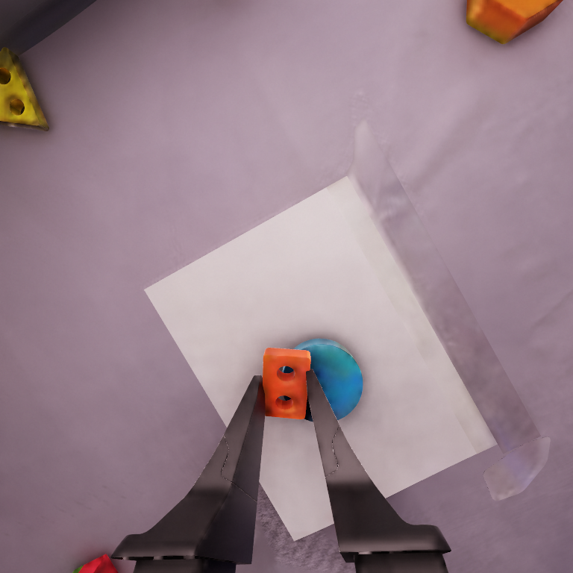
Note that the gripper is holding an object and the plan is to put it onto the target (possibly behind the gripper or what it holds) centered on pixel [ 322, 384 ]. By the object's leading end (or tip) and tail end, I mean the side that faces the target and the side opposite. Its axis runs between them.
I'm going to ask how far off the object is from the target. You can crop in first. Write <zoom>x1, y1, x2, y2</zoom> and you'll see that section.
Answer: <zoom>140, 210, 420, 490</zoom>
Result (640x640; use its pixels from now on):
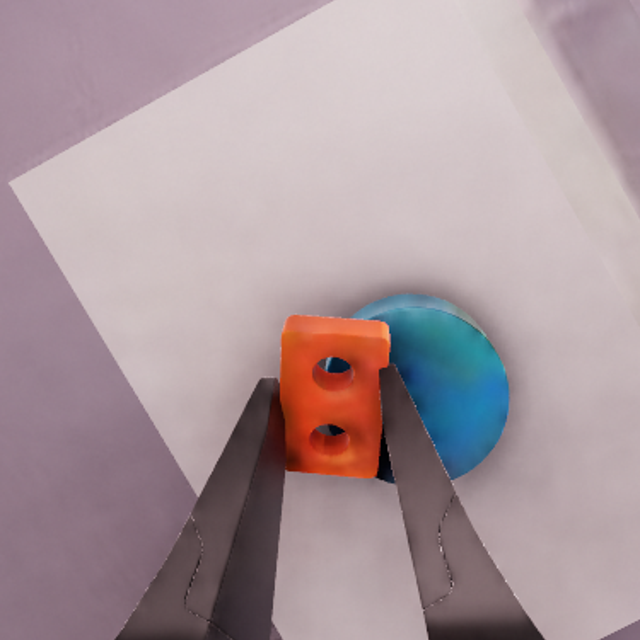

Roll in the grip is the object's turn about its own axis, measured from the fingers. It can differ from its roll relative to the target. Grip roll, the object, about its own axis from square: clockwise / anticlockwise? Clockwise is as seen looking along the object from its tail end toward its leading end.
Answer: Clockwise

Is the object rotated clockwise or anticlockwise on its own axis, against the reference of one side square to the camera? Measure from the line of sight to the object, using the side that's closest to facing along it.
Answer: Anticlockwise

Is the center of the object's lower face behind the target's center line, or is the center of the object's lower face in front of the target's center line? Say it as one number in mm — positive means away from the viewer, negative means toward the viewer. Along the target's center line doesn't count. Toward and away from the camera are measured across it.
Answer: -8.9

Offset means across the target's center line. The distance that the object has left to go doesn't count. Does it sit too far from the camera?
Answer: No.

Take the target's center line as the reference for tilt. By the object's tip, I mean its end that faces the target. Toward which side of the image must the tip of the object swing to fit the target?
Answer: Left

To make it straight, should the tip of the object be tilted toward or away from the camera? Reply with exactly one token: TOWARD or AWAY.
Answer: AWAY

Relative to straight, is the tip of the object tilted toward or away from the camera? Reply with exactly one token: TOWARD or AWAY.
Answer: TOWARD

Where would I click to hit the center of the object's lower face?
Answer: (333, 388)

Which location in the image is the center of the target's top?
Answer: (415, 399)

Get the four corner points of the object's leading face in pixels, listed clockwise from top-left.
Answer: (285, 312), (389, 320), (376, 458), (282, 449)

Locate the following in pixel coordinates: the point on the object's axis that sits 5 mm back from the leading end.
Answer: (331, 402)

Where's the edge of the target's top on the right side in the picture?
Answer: (511, 394)

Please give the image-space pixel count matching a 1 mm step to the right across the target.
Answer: 3.6

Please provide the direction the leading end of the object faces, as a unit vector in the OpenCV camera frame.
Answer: [0.06, -0.32, 0.94]

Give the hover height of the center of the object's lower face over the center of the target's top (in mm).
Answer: 9.7

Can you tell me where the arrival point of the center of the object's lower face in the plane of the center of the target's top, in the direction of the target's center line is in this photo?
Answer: (334, 372)
